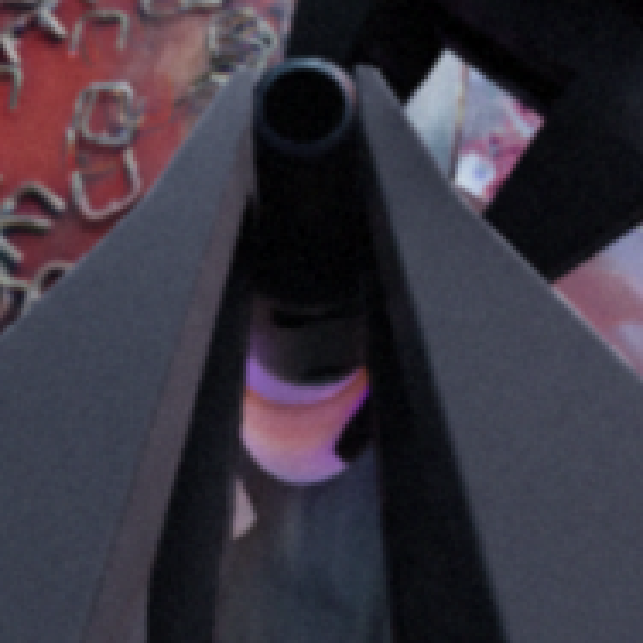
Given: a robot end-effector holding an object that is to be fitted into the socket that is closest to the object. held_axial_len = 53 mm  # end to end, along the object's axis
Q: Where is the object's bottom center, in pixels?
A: [310, 289]
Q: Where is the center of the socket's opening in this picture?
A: [296, 302]
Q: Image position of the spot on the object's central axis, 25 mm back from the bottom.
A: [307, 214]
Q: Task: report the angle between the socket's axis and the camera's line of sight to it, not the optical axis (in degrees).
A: 17
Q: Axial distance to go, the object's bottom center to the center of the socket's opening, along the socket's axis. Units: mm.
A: 8.4 mm
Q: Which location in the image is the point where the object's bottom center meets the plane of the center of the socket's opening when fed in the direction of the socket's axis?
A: [310, 306]
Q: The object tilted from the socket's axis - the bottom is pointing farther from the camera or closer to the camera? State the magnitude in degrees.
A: 4 degrees closer
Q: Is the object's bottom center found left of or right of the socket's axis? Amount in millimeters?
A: 2.5 mm right
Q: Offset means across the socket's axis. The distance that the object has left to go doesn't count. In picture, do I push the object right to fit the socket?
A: No
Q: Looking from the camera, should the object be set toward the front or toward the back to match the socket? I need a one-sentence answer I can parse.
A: It should be set toward the back.
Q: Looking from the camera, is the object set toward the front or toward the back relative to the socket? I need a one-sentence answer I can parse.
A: It is set toward the front.
